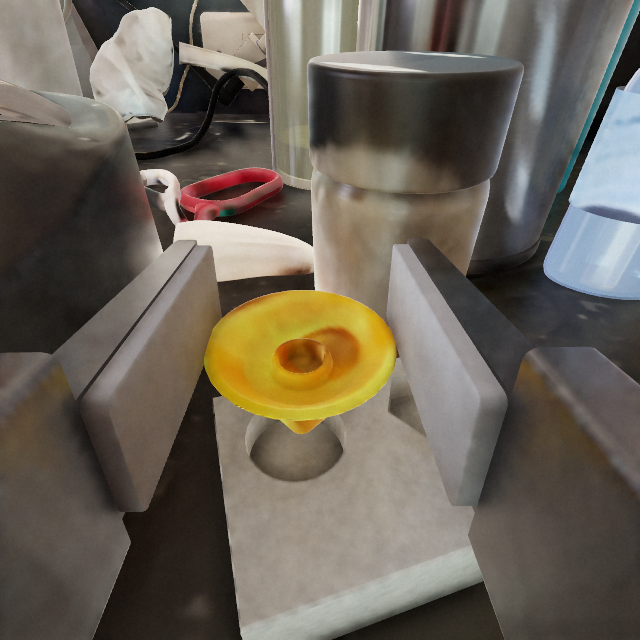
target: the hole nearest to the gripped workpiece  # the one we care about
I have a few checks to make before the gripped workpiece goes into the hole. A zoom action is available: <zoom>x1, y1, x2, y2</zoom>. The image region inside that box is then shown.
<zoom>140, 270, 480, 610</zoom>
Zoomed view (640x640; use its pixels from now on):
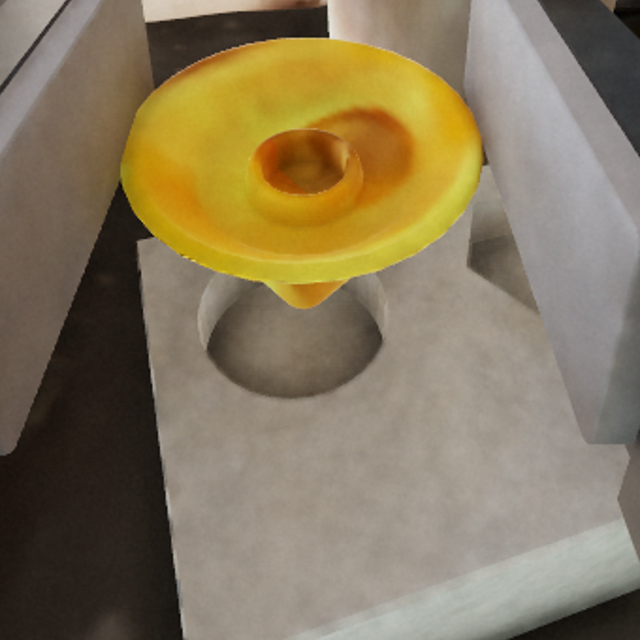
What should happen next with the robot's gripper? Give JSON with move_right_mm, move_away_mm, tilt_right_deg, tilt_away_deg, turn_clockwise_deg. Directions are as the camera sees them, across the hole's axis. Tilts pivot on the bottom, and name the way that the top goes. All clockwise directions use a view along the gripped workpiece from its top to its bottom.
{"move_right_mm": -1.9, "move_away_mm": 4.7, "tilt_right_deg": 0, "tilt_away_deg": -1, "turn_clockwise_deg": 0}
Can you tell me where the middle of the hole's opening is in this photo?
(293, 309)
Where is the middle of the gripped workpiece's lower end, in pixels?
(306, 243)
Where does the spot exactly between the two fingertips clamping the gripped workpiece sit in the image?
(308, 23)
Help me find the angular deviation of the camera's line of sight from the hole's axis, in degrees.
36°
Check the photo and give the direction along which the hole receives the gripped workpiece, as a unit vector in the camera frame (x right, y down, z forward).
[-0.01, 0.78, 0.62]
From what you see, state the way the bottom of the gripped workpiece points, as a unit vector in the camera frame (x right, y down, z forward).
[0.00, 0.79, 0.61]
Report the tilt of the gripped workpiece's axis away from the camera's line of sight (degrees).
41°
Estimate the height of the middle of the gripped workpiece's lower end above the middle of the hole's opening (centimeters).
1.92 cm
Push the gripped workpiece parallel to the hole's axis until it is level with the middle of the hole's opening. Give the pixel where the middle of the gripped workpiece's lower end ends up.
(308, 338)
